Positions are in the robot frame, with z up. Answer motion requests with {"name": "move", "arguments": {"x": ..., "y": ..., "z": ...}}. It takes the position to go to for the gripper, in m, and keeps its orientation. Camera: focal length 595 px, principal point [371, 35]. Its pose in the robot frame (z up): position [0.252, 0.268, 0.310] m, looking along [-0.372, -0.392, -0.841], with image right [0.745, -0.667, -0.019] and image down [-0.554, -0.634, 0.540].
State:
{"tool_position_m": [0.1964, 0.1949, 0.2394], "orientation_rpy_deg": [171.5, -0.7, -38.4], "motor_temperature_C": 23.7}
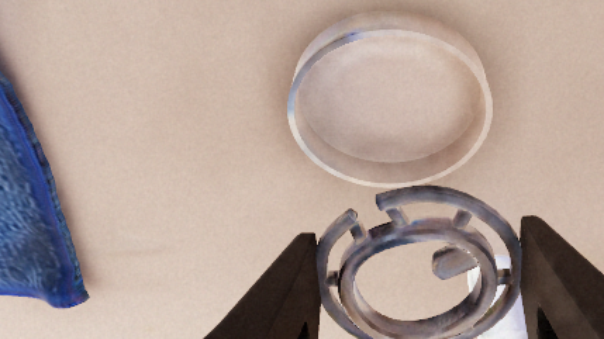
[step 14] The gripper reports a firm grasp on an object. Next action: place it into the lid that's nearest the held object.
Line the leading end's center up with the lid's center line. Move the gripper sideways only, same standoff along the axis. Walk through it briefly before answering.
Now at [0.1964, 0.1949, 0.2394]
Move by [0.0001, 0.0067, 0.0000]
x: 0.1964 + 0.0001 = 0.1965
y: 0.1949 + 0.0067 = 0.2016
z: 0.2394 + 0.0000 = 0.2394
Final answer: {"name": "move", "arguments": {"x": 0.1965, "y": 0.2016, "z": 0.2394}}

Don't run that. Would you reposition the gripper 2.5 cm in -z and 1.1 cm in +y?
{"name": "move", "arguments": {"x": 0.1964, "y": 0.2059, "z": 0.2144}}
